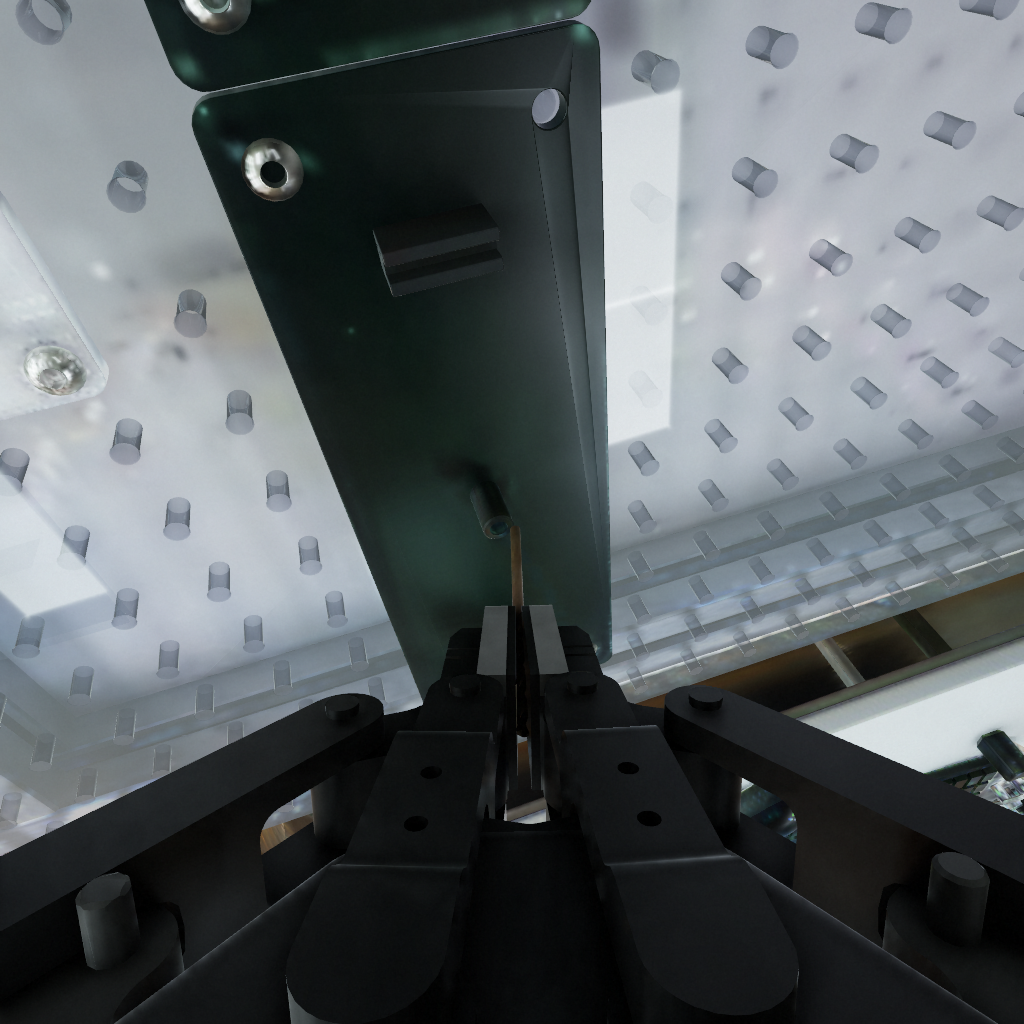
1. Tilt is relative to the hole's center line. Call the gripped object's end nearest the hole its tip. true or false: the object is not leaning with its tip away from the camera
false
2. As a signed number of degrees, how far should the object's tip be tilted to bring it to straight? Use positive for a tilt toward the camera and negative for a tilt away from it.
+9°
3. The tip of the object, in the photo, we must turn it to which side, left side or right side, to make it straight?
left
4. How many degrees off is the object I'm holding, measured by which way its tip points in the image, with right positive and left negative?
13°
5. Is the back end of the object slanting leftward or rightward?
It slants leftward.
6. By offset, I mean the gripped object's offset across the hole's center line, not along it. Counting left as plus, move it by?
3.8 mm
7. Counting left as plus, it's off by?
-3.8 mm
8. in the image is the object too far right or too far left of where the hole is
too far right
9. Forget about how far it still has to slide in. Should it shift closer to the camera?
Yes
